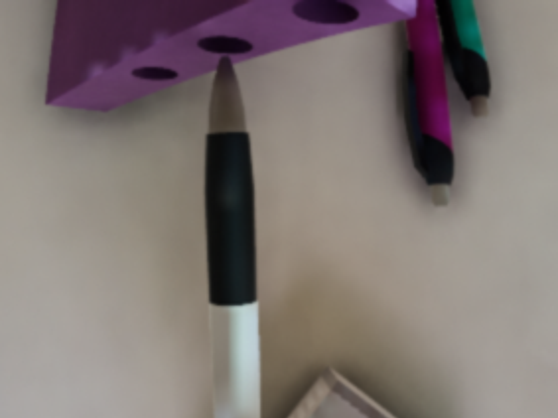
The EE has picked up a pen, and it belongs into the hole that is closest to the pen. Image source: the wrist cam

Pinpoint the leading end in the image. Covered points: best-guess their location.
(224, 56)
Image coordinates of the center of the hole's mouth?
(224, 45)
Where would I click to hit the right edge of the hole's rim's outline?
(253, 47)
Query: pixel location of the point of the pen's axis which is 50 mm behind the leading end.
(232, 279)
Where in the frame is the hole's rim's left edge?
(196, 43)
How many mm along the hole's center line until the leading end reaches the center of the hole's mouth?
3.7 mm
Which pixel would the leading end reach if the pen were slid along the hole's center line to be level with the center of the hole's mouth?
(226, 40)
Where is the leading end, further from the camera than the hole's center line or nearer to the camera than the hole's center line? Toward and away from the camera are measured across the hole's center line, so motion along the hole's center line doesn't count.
Nearer
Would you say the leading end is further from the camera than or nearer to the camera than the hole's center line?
Nearer
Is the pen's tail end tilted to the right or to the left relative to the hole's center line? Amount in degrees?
Right, 6°
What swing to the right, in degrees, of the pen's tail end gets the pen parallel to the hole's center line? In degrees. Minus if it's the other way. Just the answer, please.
-6
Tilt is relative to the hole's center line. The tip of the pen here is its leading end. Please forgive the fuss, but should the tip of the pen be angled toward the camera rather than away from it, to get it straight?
No
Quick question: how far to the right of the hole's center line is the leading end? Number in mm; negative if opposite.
0.2
